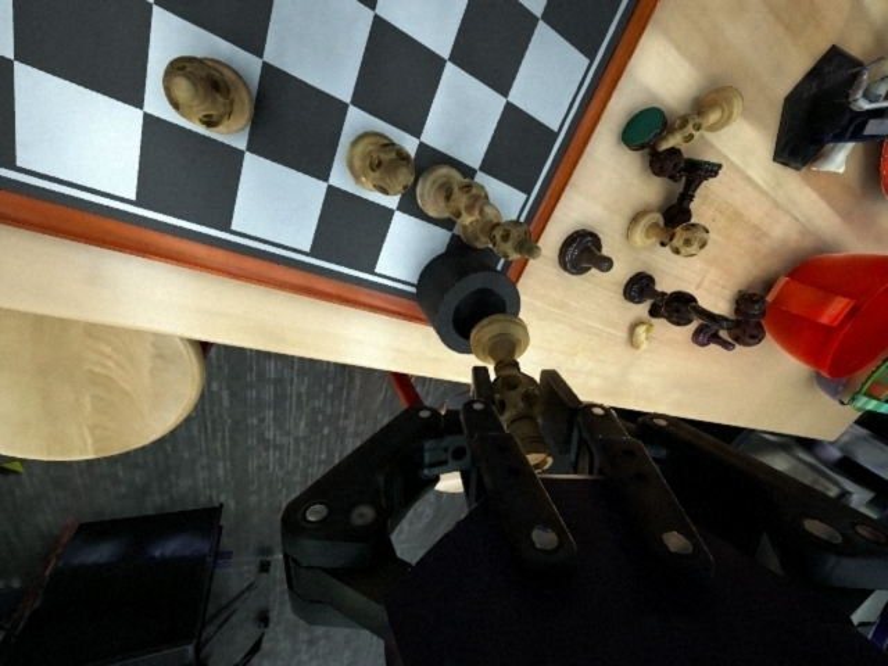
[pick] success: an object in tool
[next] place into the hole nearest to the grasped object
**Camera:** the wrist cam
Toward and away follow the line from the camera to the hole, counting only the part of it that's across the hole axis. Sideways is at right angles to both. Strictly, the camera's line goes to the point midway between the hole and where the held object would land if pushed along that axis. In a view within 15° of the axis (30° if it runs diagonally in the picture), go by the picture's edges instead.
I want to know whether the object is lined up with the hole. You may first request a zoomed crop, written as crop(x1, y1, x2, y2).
crop(420, 240, 690, 510)
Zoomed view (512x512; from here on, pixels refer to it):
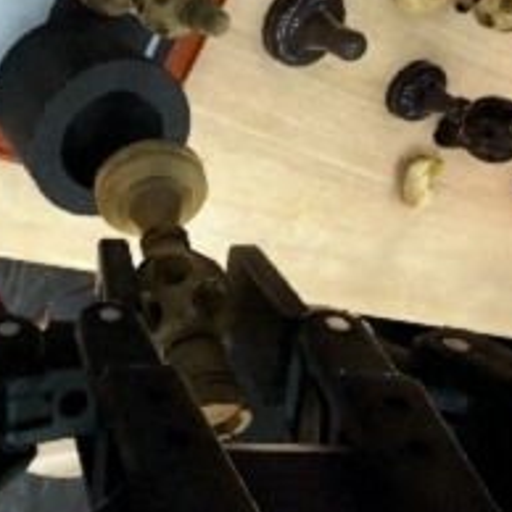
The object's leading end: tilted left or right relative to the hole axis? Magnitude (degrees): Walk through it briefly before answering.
Leading end at [148, 178]
50 mm back along its center line: [187, 322]
If it were straight, that would be at [250, 284]
The difference has a component of 72.4 px left
At about 4.4 px/mm, that's 72.4 / 4.4 = 16.5 mm
Its back end leans asin(16.5 / 50) = 19° that way, so its leading end points right
So: Right, 19 deg
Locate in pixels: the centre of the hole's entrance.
[113, 142]
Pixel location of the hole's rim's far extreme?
[143, 173]
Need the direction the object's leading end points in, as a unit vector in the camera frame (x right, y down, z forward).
[-0.07, -0.66, 0.75]
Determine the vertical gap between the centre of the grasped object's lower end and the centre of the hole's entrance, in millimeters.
24.9 mm
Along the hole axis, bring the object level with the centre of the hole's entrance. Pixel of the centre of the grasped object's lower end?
[111, 141]
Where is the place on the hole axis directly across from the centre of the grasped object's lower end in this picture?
[149, 180]
